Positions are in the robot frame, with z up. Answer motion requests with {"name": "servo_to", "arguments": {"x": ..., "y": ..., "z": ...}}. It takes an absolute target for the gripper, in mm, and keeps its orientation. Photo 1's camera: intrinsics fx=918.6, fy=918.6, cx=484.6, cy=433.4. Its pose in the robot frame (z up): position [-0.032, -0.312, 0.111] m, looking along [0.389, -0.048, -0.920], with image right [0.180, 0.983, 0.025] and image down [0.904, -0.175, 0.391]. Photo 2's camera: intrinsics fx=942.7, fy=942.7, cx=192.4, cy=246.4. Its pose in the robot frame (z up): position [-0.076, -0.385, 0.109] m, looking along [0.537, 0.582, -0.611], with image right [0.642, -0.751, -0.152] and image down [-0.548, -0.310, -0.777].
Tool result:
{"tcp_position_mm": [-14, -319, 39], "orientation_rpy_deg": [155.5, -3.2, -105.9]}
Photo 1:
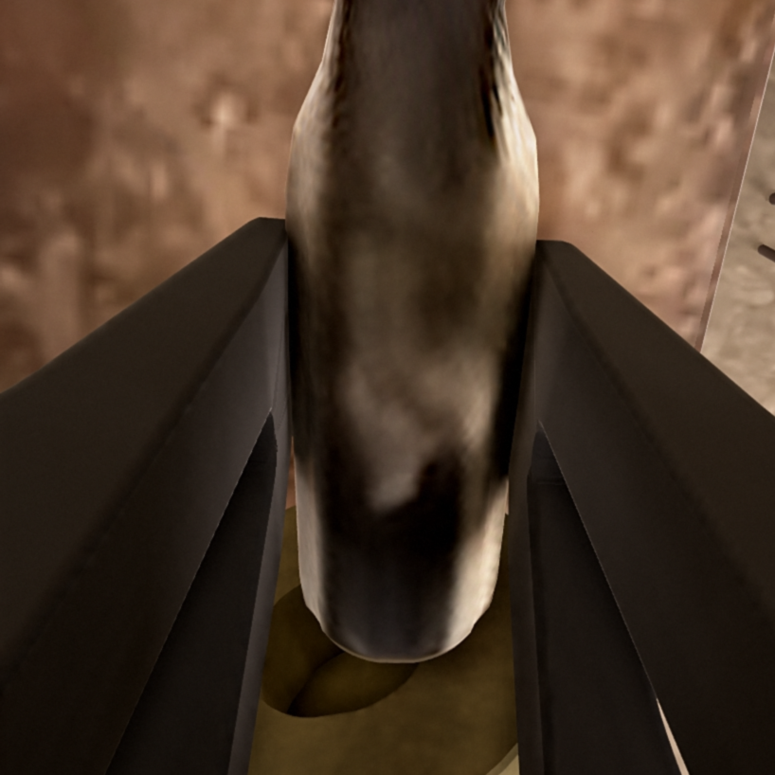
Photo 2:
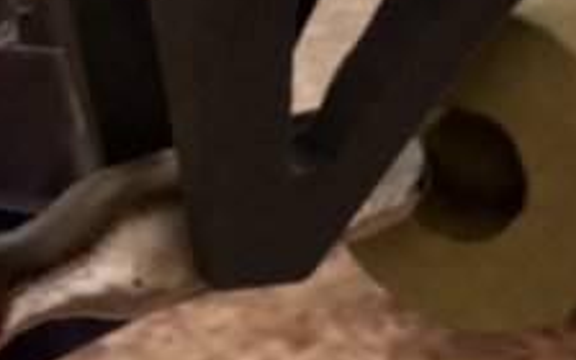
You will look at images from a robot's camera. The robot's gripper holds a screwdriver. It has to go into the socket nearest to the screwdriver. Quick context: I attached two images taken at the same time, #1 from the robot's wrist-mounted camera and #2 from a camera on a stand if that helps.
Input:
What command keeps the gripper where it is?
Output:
{"name": "servo_to", "arguments": {"x": -14, "y": -319, "z": 39}}
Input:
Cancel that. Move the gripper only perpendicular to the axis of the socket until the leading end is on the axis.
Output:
{"name": "servo_to", "arguments": {"x": -15, "y": -326, "z": 36}}
